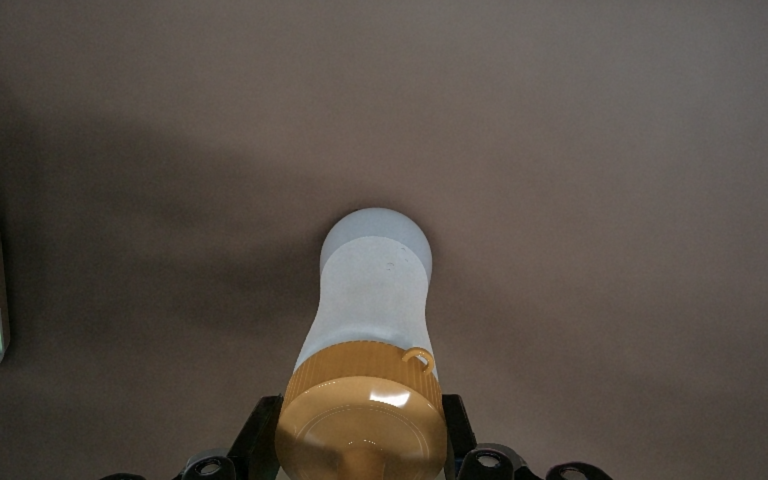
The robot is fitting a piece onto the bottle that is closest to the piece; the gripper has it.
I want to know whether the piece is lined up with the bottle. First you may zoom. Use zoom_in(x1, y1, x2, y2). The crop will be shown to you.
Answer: zoom_in(240, 250, 470, 480)
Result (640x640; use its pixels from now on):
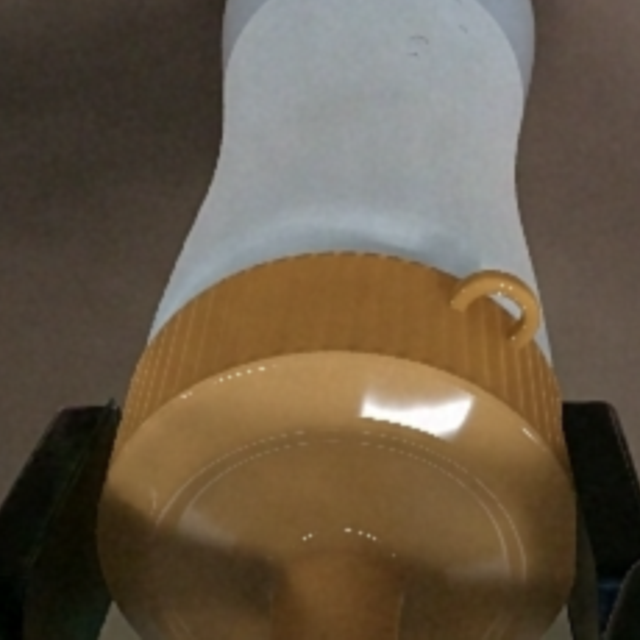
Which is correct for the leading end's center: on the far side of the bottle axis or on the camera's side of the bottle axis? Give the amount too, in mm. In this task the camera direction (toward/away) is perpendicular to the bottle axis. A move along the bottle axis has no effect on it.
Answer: camera's side, 0.1 mm
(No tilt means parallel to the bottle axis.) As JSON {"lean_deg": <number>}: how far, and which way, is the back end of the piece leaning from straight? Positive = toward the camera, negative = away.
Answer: {"lean_deg": -4}
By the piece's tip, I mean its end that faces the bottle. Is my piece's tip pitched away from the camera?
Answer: No.
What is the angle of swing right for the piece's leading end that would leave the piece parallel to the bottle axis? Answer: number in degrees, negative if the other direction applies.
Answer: 1
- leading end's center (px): [345, 433]
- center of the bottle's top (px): [346, 412]
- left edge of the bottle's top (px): [145, 395]
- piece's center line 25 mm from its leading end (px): [335, 607]
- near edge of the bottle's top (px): [361, 235]
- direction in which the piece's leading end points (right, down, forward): [0.00, -0.38, 0.93]
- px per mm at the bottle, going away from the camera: 6.7
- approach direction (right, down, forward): [0.02, -0.31, 0.95]
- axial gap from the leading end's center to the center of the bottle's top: 4.2 mm
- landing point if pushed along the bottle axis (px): [347, 411]
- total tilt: 4°
